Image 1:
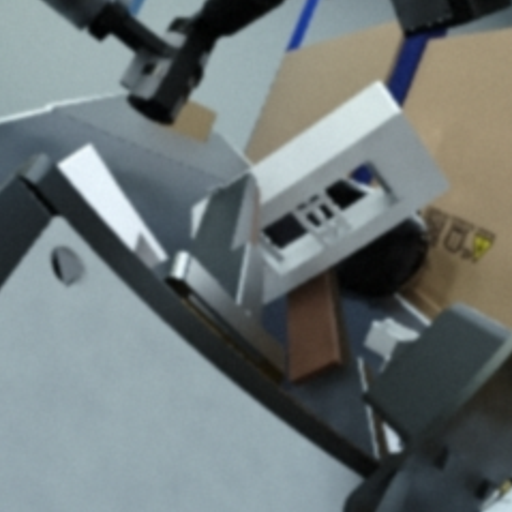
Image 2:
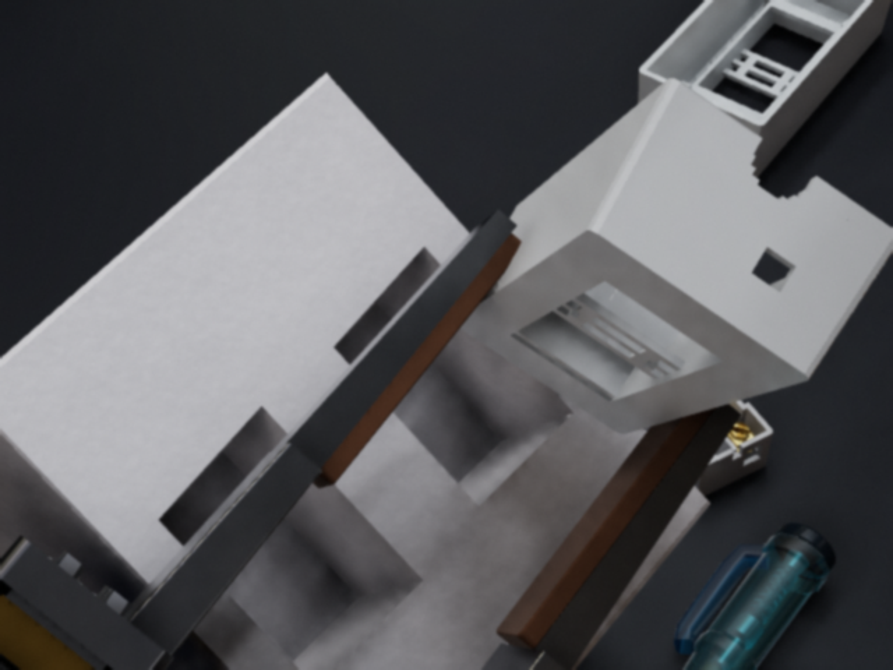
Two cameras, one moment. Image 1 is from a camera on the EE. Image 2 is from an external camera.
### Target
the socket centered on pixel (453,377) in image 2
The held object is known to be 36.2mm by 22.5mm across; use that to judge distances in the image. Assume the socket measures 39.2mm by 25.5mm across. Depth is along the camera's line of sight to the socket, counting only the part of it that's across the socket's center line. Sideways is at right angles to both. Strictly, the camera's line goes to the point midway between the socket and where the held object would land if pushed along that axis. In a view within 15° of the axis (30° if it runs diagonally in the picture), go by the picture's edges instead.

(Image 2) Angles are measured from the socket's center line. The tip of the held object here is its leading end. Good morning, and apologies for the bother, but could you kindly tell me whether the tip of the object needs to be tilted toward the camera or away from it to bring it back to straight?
Toward

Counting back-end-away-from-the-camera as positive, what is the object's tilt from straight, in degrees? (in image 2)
-13 degrees

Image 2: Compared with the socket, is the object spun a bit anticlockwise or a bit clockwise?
anticlockwise

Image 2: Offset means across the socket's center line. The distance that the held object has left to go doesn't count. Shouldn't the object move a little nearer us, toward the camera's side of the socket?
Yes

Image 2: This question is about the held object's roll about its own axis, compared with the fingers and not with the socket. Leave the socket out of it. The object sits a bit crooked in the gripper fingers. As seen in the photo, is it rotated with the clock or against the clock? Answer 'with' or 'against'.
against

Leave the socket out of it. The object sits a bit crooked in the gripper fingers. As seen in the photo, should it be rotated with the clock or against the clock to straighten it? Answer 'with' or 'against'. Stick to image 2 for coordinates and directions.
with

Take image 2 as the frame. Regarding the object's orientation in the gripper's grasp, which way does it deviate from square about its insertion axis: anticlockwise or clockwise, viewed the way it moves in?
Anticlockwise
